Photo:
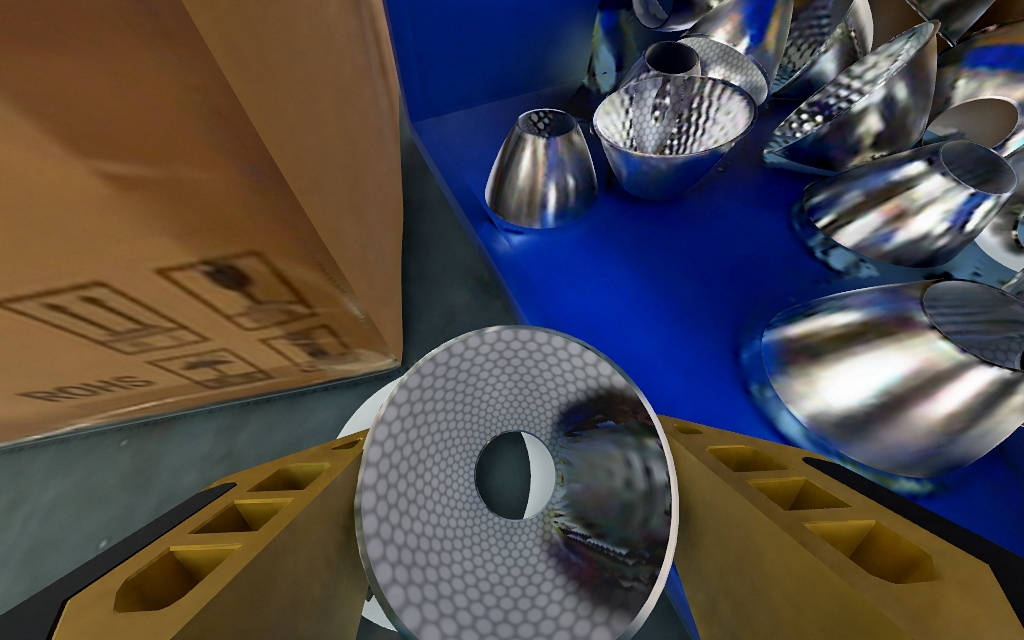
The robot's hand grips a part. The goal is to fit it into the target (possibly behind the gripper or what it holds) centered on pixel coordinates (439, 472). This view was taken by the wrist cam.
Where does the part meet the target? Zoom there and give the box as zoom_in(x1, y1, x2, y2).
zoom_in(110, 10, 740, 640)
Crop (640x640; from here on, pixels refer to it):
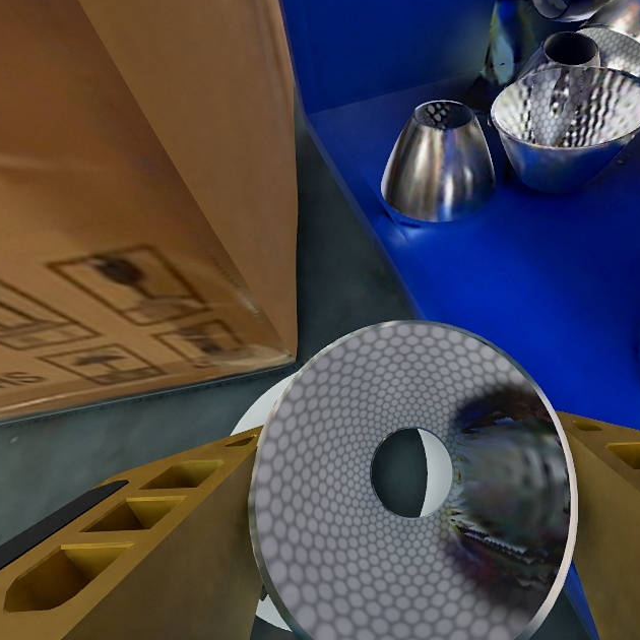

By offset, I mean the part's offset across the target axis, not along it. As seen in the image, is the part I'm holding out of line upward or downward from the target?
downward

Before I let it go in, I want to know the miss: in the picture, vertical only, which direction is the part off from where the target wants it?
Down

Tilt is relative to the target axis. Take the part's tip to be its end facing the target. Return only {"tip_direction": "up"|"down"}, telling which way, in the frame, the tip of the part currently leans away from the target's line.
{"tip_direction": "up"}

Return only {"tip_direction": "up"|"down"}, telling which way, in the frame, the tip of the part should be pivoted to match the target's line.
{"tip_direction": "down"}

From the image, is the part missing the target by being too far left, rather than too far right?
No

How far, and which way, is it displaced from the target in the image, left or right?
29.0 mm right
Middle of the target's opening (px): [334, 469]
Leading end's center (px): [411, 470]
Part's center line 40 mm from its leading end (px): [412, 463]
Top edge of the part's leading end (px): [411, 422]

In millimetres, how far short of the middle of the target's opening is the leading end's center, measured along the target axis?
Can't tell exactly when looking along the axis: probably 2 to 17 mm. A side view would settle it.
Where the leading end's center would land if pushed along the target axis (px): [411, 472]
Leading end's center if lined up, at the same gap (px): [331, 468]
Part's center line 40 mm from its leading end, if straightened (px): [412, 449]
